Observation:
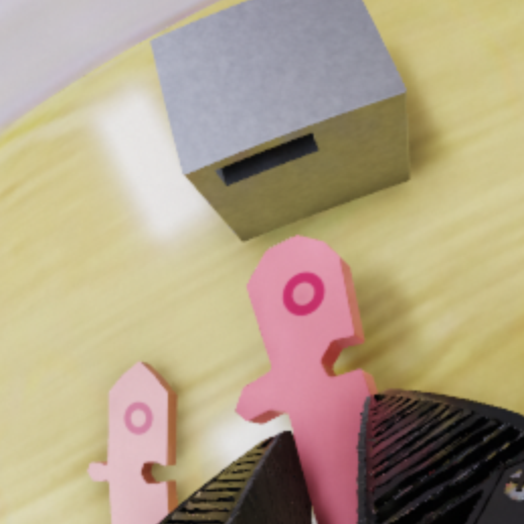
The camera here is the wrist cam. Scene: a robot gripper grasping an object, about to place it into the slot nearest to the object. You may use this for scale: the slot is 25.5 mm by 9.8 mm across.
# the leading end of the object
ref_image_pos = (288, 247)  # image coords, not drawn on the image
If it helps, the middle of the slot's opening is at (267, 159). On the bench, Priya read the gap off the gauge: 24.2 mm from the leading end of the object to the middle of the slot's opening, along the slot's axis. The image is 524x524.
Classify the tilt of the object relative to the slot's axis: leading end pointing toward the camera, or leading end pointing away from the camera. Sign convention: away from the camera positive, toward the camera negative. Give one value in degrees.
8
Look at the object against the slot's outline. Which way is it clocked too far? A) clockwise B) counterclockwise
B
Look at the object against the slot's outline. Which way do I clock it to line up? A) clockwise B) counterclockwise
A
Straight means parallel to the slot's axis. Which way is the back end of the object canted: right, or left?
It's canted left.
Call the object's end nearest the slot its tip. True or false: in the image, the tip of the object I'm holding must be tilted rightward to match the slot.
False
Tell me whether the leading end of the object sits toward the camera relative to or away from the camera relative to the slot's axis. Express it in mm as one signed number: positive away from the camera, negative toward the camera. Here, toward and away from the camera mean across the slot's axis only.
-0.1
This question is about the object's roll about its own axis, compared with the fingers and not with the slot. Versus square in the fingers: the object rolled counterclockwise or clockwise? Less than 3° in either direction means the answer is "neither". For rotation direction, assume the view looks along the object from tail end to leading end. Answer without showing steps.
neither
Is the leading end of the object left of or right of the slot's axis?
left
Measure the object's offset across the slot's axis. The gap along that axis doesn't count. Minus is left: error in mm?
-1.9 mm
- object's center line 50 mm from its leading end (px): (347, 453)
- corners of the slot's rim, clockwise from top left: (214, 170), (312, 132), (319, 150), (226, 186)
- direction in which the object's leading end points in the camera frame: [-0.29, -0.91, 0.30]
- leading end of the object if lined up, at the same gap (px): (296, 244)
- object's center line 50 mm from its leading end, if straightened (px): (360, 451)
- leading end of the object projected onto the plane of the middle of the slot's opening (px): (260, 162)
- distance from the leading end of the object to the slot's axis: 1.9 mm
